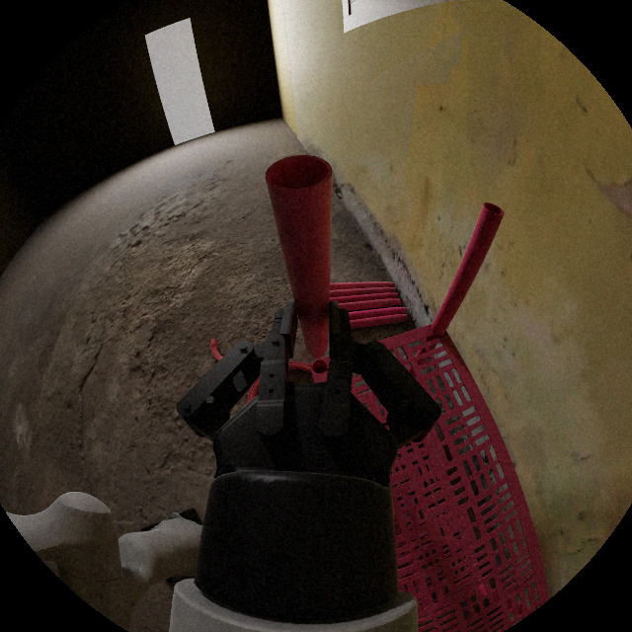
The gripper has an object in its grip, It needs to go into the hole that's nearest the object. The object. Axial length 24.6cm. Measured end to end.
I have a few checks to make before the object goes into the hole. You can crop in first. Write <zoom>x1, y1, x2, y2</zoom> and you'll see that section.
<zoom>260, 300, 370, 410</zoom>
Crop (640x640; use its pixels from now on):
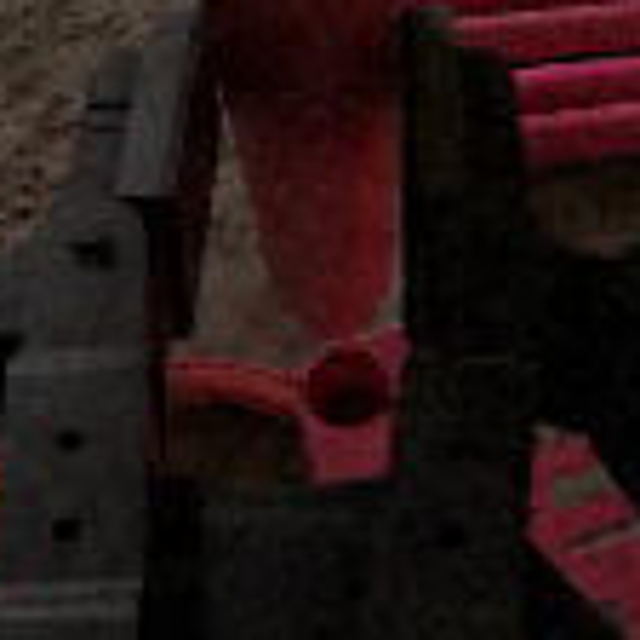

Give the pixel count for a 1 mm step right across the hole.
4.1

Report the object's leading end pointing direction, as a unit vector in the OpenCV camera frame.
[0.03, 0.39, 0.92]

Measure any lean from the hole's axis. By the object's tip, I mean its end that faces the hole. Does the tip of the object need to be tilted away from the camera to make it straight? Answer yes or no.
no

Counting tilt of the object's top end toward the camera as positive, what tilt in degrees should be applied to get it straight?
-13°

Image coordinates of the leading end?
(334, 299)

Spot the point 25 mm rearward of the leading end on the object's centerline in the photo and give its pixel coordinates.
(330, 266)

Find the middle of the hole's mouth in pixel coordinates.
(347, 388)

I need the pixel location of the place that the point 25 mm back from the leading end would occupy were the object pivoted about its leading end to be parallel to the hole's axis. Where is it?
(326, 239)

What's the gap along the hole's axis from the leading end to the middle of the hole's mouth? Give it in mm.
Hard to tell from this far: probably 31 to 69 mm. A closer look would help.

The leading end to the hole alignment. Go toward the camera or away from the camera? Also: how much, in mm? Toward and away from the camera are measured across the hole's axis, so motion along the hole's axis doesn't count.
Away, 5.1 mm

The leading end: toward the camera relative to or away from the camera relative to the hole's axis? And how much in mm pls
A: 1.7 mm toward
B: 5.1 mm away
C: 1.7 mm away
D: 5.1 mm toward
D
